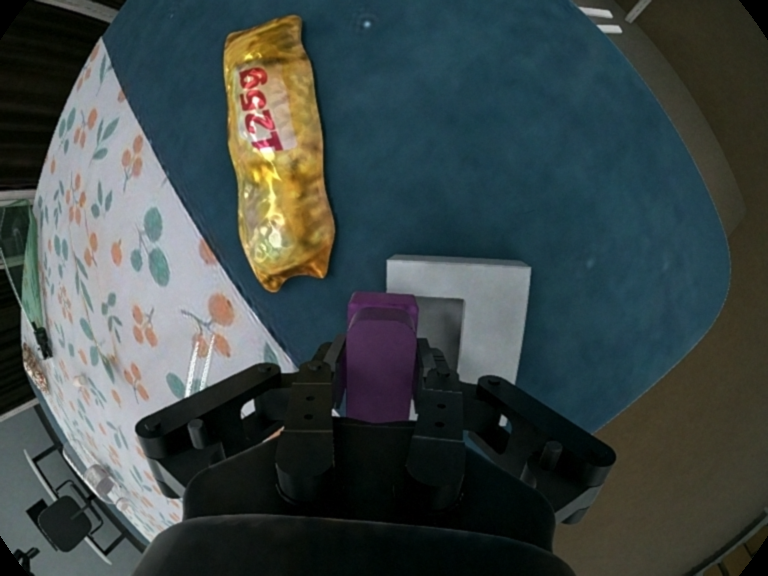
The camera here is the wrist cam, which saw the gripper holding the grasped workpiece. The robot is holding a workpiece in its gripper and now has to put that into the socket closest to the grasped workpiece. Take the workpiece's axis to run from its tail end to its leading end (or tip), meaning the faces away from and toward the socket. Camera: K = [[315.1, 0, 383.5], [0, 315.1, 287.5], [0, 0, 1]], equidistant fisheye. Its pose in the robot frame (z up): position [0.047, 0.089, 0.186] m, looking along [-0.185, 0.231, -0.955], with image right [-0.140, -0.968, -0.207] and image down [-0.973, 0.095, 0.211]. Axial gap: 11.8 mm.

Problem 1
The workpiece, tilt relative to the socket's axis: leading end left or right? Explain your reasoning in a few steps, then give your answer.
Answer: Leading end at [381, 350]
30 mm back along its center line: [379, 378]
If it were straight, that would be at [366, 377]
The difference has a component of 12.6 px right
At about 2.27 px/mm, that's 12.6 / 2.27 = 5.6 mm
Its tail end leans asin(5.6 / 30) = 11° that way, so its leading end points left
Final answer: Left
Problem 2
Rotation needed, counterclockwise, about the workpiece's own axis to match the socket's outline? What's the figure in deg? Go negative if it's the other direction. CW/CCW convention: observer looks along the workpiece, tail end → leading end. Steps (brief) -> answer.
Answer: Across its leading end, its midline runs from [351, 348] to [411, 352]
Matched to the socket, that would run from [351, 349] to [411, 350]
So it's rolled about 2° clockwise
Final answer: +2
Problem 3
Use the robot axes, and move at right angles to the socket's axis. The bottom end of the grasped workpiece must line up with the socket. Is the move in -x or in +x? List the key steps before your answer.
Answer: Move right ≈ 26.3 mm, along [-0.41, -0.91, 0.00]
Move away from the camera ≈ -2.9 mm, along [-0.91, 0.41, 0.00]
x: 26.3 × -0.41 + -2.9 × -0.91 = -8.1 mm
Final answer: -x
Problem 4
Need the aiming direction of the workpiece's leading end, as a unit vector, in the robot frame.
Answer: [0.04, 0.19, -0.98]
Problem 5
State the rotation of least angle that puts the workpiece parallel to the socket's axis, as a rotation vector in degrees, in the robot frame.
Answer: [-11, 2, 0]
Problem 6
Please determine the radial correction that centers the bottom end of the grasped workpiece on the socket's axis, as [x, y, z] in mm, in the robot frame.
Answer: [-8.1, -25.2, 0.0]
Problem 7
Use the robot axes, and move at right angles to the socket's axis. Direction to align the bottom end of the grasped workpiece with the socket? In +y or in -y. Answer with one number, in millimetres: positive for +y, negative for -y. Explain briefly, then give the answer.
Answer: Move right ≈ 26.3 mm, along [-0.41, -0.91, 0.00]
Move away from the camera ≈ -2.9 mm, along [-0.91, 0.41, 0.00]
y: 26.3 × -0.91 + -2.9 × 0.41 = -25.1 mm
Final answer: -25.1
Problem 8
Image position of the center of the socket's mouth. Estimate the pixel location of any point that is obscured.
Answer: [432, 352]
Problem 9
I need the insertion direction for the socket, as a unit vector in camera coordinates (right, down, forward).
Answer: [0.21, -0.21, 0.96]
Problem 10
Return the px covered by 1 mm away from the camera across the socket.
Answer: 1.7
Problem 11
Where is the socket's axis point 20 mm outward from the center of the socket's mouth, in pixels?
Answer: [429, 369]
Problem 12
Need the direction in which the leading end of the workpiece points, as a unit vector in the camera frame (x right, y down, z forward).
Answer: [0.02, -0.23, 0.97]
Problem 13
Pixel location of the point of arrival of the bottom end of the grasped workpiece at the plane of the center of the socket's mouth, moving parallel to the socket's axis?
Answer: [385, 342]
